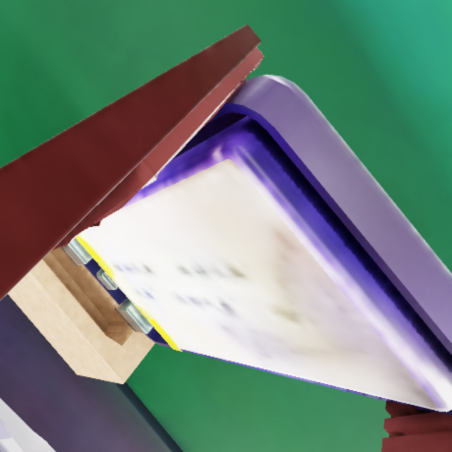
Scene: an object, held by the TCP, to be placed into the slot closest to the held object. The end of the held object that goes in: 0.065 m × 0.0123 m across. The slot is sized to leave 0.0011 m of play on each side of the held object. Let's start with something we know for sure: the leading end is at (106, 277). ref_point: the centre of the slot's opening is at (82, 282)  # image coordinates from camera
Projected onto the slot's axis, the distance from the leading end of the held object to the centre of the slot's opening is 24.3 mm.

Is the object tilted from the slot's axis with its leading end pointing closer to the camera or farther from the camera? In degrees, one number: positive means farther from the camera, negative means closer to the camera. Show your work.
If it were straight, the object would be seen about 27° from end-on
It's seen about 18° from end-on
Its tail end leans 27 - 18 = 9° closer to the camera, so its leading end points farther from the camera
So: 9
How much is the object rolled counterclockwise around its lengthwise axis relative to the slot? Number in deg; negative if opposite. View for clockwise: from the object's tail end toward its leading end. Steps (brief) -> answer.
Across its leading end, its midline runs from (58, 222) to (152, 330)
Matched to the slot, that would run from (58, 222) to (152, 331)
So it's rolled about 1° counterclockwise
So: 1
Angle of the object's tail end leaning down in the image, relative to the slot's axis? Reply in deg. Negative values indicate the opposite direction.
2
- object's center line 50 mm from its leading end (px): (154, 273)
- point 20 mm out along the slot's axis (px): (102, 278)
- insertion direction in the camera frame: [-0.50, 0.26, 0.82]
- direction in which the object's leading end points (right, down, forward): [-0.36, 0.22, 0.91]
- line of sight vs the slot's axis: 24°
